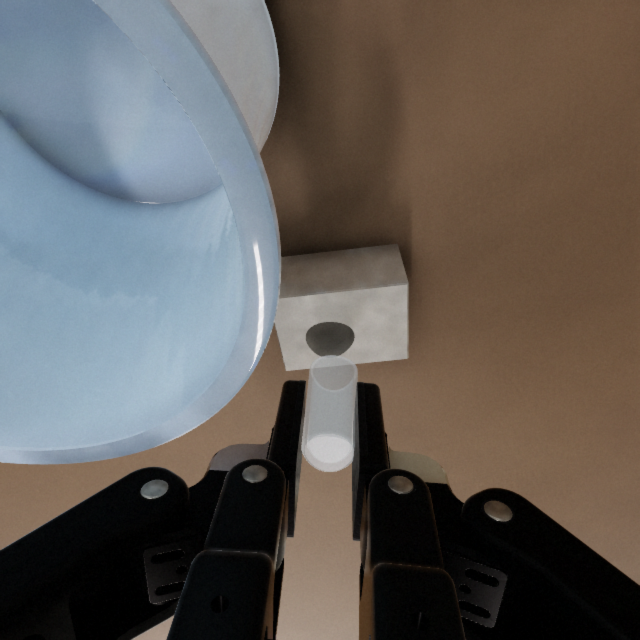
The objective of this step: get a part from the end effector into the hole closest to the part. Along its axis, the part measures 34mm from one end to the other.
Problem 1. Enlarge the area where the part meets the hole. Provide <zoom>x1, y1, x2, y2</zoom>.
<zoom>230, 250, 490, 510</zoom>
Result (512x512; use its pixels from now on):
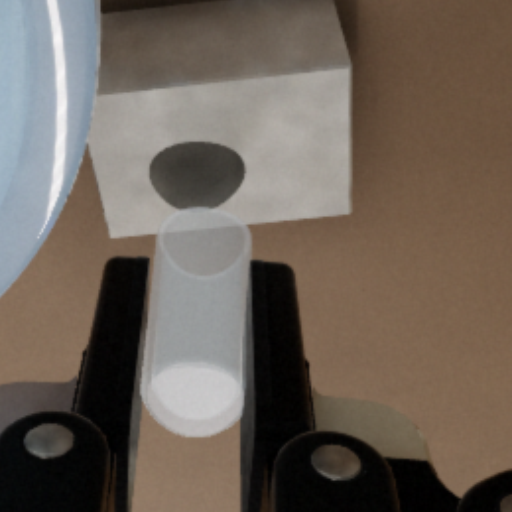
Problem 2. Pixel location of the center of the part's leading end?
(203, 243)
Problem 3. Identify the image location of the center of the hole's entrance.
(196, 176)
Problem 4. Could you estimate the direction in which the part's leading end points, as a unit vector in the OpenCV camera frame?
[0.06, -0.53, 0.85]
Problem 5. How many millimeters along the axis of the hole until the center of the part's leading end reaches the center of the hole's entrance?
16 mm
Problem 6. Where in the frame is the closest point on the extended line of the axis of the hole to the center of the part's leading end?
(200, 241)
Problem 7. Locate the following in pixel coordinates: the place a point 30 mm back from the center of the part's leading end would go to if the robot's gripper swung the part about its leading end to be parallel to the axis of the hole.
(212, 398)
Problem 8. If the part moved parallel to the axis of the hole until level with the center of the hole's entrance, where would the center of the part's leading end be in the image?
(200, 178)
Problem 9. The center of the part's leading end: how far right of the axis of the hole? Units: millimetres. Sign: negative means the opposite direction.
1
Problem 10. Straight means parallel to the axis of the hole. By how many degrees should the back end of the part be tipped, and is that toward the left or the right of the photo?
4.1°, toward the right.
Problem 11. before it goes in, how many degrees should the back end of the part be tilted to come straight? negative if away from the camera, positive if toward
-8.3°
